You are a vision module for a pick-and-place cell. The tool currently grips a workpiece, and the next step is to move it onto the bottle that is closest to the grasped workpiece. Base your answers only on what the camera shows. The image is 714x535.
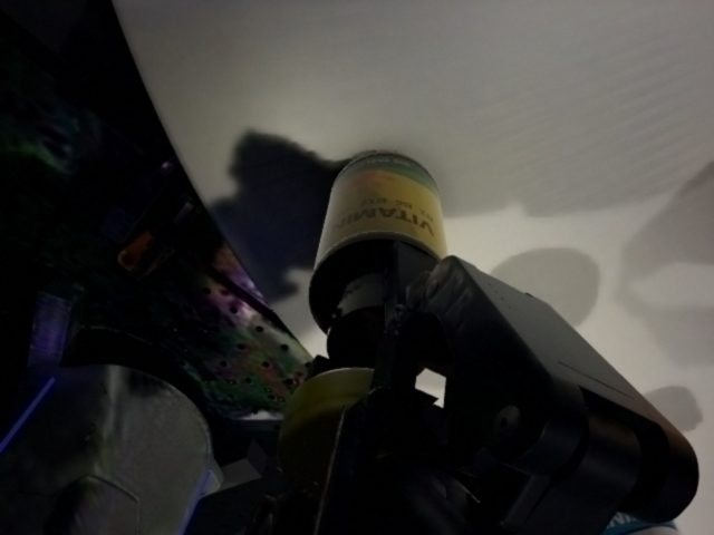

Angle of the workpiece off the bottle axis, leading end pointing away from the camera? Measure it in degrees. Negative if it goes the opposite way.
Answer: 0

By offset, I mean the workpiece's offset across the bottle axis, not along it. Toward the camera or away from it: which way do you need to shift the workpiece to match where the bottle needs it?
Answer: Toward
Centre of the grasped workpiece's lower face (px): [358, 421]
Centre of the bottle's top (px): [379, 348]
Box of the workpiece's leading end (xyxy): [285, 367, 431, 468]
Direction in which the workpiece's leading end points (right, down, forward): [0.04, -0.54, 0.84]
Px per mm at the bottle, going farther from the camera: 2.5
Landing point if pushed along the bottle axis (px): [362, 359]
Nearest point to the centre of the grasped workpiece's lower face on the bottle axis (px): [376, 410]
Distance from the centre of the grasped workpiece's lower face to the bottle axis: 0.007 m
